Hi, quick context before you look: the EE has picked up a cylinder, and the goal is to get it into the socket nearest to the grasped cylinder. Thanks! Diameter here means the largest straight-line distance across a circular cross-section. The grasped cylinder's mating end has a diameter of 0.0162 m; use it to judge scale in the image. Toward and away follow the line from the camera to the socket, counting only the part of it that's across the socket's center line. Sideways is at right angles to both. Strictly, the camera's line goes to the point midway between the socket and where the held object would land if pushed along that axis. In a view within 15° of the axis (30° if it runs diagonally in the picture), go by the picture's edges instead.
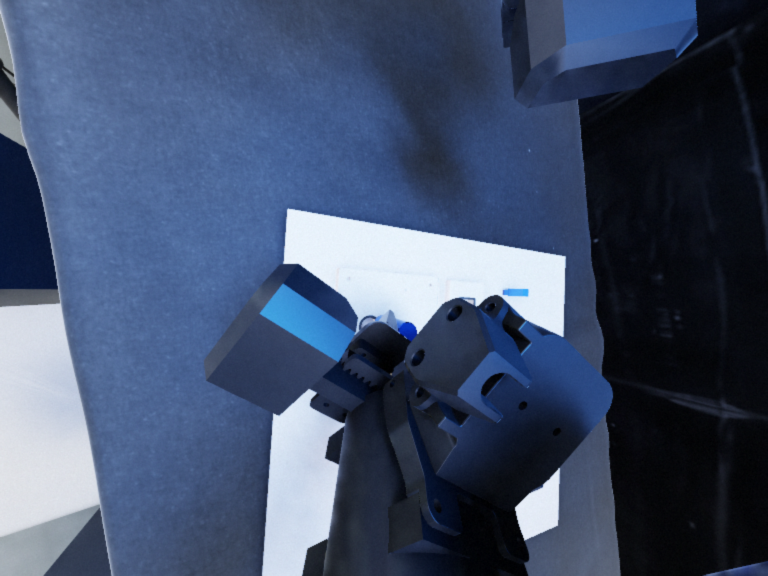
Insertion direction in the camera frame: [-0.38, 0.01, 0.92]
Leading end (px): (382, 323)
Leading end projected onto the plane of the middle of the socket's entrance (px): (374, 321)
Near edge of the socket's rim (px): (361, 323)
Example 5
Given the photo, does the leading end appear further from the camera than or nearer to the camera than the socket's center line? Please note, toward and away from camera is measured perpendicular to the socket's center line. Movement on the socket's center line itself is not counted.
Further
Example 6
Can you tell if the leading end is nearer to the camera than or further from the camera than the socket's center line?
Further
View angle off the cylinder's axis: 22.9°
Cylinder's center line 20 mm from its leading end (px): (390, 326)
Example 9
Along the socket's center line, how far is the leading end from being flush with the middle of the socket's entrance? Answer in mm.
Can't tell exactly at this size: roughly 2 to 28 mm. A closer look would help.
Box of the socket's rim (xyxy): [361, 317, 377, 335]
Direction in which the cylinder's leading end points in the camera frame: [-0.37, 0.00, 0.93]
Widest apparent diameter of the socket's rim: 18 px
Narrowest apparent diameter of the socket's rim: 16 px
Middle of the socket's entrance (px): (369, 326)
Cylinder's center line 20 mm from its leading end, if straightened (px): (391, 326)
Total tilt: 1.2°
